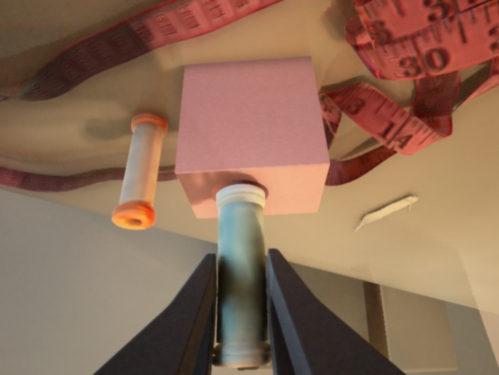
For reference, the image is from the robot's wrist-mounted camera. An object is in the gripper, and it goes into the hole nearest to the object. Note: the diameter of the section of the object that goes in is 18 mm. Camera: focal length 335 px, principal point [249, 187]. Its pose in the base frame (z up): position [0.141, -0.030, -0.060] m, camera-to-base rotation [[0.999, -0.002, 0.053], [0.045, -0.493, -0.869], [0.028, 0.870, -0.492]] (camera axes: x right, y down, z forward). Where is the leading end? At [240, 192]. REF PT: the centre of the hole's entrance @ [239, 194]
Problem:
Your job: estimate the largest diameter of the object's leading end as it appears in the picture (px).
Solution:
48 px

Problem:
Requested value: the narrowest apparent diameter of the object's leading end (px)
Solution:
19 px

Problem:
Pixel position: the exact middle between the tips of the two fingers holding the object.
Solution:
[241, 265]

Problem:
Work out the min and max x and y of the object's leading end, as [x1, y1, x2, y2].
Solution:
[216, 182, 264, 202]

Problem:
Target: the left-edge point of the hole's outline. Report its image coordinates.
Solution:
[210, 195]

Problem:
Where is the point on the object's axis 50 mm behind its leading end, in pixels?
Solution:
[242, 340]

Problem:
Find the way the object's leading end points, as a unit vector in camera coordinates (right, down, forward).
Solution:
[-0.02, -0.91, 0.41]

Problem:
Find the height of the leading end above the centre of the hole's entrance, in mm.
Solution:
4.1 mm

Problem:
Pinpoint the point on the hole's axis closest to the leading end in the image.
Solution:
[239, 203]

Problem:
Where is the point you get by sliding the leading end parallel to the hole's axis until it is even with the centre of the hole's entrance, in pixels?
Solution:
[240, 183]

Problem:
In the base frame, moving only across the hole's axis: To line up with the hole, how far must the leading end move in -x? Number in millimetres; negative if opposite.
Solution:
0.0

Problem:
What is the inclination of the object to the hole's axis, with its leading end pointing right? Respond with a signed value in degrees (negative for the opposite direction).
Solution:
0

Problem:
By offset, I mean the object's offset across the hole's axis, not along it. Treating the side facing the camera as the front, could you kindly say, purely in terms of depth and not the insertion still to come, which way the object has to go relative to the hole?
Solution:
Toward the back

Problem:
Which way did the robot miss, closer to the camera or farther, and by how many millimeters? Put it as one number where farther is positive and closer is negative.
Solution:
-9.0 mm

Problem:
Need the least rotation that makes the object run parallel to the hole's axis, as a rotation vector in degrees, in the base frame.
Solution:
[-5, 0, 0]

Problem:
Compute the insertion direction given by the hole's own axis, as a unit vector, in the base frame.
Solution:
[0.00, 0.00, -1.00]

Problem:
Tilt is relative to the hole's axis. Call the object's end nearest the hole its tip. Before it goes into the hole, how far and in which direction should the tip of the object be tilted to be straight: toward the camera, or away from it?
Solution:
5° away from the camera

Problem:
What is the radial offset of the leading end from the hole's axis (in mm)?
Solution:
9.0 mm
